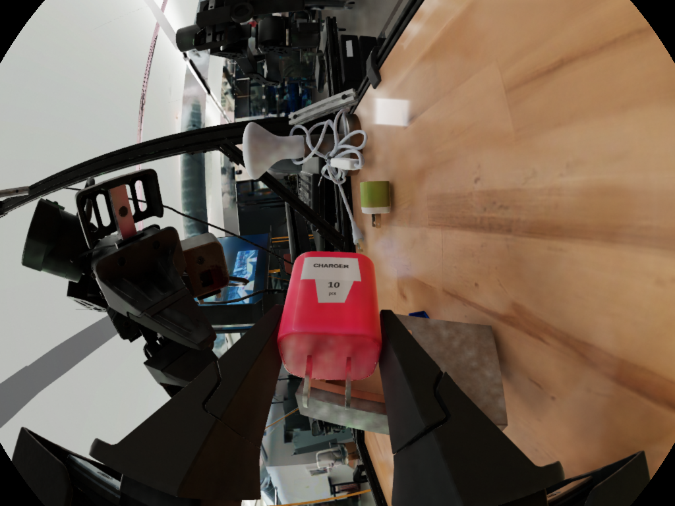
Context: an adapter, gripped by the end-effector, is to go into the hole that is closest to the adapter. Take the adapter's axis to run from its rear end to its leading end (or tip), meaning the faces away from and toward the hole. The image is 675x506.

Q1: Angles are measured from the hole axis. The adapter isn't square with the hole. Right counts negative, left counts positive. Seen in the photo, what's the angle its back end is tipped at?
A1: -2°
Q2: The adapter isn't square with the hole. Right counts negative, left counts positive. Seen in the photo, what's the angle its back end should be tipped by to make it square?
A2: 2°
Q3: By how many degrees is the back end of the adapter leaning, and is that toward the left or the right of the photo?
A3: 2°, toward the right.
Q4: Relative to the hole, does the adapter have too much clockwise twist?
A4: No.
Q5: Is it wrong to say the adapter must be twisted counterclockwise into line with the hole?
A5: Yes
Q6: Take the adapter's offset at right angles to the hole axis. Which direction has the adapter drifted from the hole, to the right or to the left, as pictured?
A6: It has drifted to the left.
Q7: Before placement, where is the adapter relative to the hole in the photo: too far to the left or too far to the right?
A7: It's too far to the left.
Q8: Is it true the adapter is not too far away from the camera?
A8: Yes
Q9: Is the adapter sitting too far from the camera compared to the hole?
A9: No
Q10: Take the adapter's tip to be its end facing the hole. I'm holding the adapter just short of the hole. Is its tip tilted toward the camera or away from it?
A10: Away from the camera.
